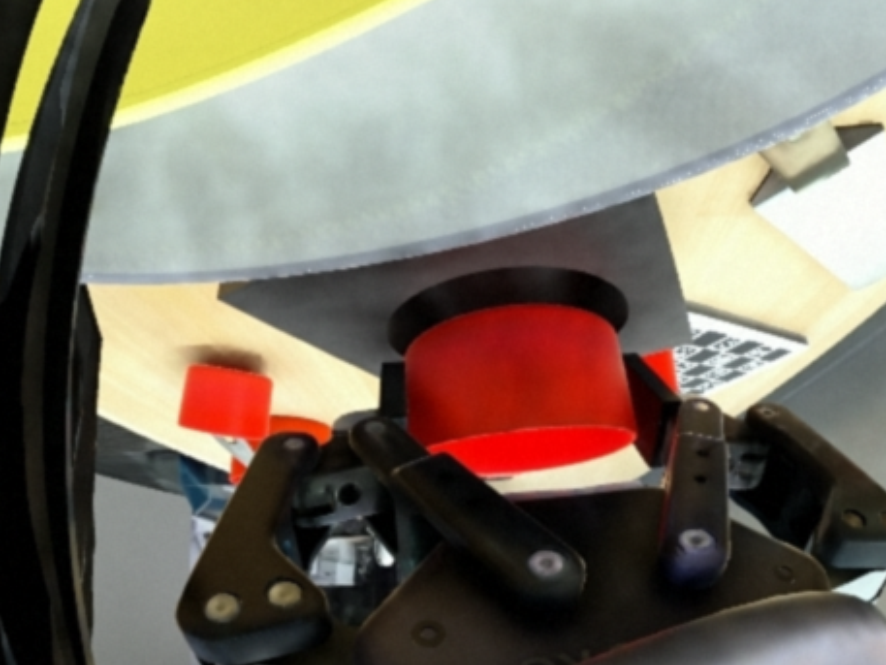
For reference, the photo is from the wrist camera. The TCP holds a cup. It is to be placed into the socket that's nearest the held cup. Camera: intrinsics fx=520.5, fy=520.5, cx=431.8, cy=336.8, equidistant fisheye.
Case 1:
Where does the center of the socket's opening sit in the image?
[508, 331]

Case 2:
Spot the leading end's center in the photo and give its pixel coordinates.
[510, 349]

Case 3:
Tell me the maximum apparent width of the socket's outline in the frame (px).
243

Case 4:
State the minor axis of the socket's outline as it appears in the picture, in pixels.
105

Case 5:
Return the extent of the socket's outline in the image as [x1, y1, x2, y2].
[387, 266, 629, 374]

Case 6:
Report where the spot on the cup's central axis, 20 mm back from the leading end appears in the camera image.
[516, 407]

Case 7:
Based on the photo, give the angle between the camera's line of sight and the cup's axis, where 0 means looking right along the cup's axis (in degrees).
68

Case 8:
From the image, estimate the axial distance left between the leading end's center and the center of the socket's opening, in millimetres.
2.2

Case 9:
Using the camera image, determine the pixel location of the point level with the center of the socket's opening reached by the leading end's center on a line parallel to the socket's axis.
[509, 343]

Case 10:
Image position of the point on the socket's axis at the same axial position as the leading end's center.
[509, 337]

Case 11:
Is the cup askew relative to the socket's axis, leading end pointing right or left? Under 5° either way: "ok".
ok

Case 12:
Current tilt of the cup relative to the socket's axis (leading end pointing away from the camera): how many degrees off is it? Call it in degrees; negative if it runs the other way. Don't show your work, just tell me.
-1

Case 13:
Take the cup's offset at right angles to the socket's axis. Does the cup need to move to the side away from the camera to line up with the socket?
No

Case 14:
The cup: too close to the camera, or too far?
Too far

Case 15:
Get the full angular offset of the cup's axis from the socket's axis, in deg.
1
